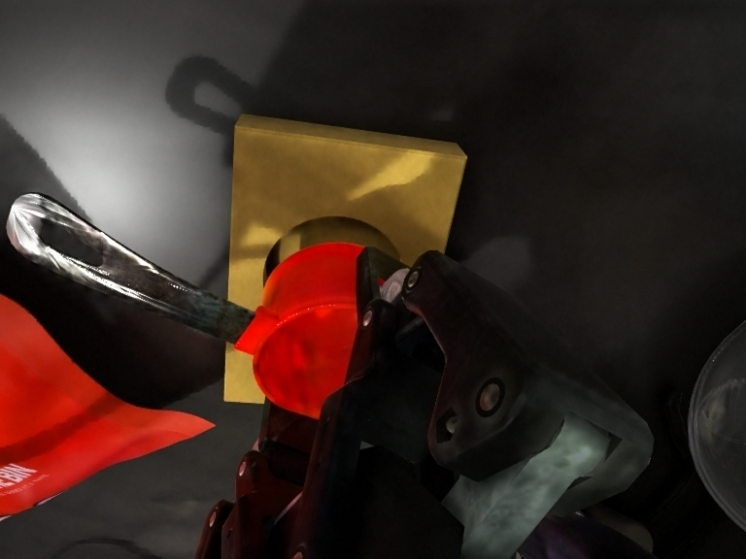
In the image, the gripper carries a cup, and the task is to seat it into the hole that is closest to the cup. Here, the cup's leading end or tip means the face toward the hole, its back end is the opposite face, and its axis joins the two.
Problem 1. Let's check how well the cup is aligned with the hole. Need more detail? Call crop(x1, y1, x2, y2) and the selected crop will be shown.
crop(190, 140, 440, 390)
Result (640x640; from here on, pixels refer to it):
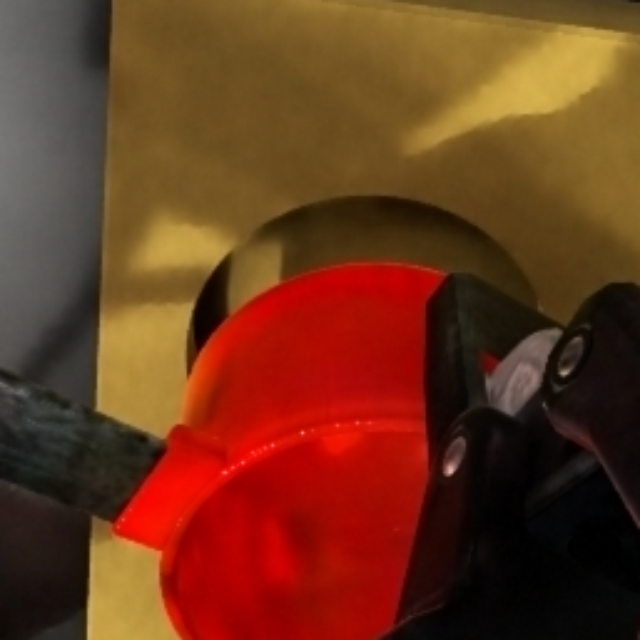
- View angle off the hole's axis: 29°
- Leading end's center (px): [371, 402]
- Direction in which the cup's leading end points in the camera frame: [-0.09, -0.62, 0.78]
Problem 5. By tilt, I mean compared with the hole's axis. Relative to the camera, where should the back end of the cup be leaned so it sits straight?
Toward the camera
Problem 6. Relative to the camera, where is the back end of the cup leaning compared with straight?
Away from the camera
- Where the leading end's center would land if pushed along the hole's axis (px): [369, 363]
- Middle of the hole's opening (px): [368, 362]
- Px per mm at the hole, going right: 6.9
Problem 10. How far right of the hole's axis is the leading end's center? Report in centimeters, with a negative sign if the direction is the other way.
+0.02
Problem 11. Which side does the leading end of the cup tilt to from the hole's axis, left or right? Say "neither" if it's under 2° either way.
neither
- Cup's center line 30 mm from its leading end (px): [380, 559]
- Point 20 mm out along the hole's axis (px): [371, 434]
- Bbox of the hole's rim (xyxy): [185, 195, 546, 510]
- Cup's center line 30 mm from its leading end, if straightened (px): [377, 527]
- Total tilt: 10°
